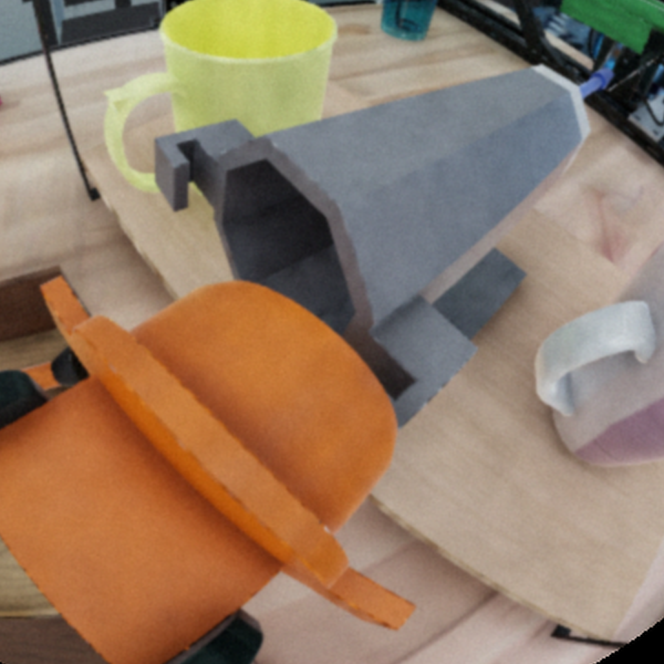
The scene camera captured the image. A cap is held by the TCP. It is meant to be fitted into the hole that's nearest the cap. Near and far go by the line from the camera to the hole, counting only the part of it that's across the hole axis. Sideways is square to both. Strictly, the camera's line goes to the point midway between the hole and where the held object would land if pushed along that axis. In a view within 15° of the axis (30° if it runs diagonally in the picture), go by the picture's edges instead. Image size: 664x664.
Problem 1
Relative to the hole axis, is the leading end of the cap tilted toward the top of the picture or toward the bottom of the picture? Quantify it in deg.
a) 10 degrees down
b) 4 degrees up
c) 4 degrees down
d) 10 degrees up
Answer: d

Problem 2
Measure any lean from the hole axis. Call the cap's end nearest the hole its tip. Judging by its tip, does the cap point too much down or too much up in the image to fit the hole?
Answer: up

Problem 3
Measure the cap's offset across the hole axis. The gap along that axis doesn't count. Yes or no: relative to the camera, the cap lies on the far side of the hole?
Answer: No

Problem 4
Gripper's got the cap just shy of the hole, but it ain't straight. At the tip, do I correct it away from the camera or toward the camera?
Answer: Toward

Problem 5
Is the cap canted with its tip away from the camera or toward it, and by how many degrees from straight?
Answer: Tip away from the camera, 5°

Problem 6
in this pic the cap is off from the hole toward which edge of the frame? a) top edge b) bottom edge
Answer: b

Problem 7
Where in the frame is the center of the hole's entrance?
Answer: (275, 261)

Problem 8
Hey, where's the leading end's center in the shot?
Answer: (292, 378)

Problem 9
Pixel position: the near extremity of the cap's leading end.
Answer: (365, 357)

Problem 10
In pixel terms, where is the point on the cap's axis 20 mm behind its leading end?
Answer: (191, 467)

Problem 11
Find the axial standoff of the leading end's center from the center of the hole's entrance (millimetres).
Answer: 15

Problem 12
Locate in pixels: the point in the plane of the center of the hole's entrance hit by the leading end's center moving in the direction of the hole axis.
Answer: (362, 332)

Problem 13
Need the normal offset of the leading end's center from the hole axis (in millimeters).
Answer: 23
